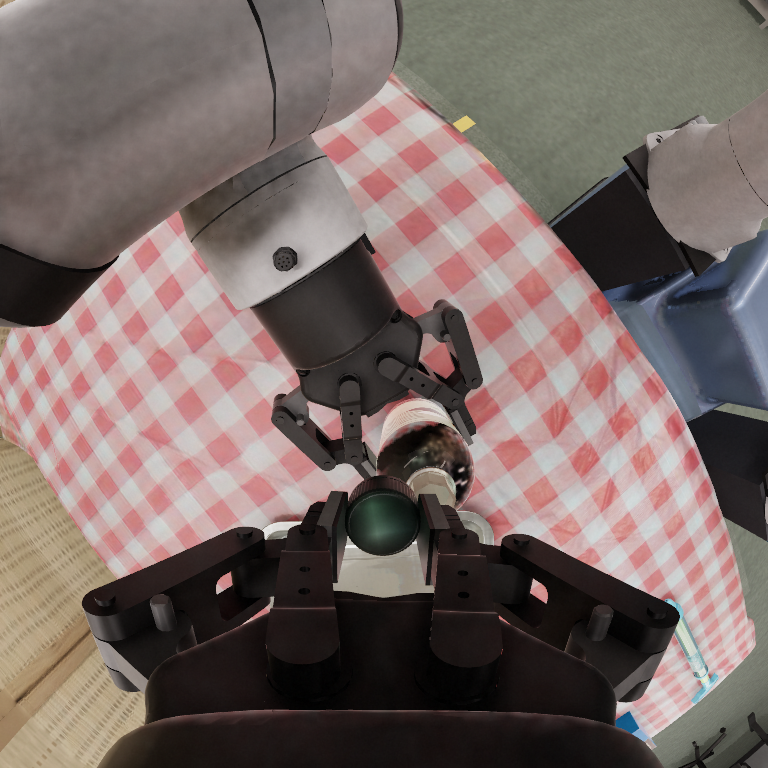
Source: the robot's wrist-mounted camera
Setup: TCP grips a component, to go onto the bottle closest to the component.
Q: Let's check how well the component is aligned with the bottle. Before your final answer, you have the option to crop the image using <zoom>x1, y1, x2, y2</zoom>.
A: <zoom>260, 340, 490, 570</zoom>
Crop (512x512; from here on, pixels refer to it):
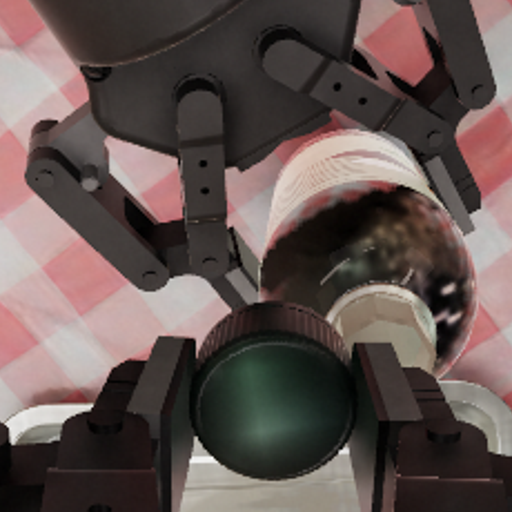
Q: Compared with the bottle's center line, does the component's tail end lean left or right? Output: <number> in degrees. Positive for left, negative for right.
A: -2
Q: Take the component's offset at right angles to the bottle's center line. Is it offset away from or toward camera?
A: Toward
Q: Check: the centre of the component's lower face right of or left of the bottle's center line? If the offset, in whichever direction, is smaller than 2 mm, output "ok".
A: Left
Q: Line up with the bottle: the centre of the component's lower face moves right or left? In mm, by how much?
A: 23 mm right
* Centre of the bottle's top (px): [384, 363]
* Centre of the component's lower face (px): [273, 373]
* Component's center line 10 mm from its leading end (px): [273, 394]
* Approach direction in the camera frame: [0.03, -0.09, 1.00]
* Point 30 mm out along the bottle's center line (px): [397, 420]
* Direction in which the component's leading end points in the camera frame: [0.00, -0.08, 1.00]
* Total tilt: 2°
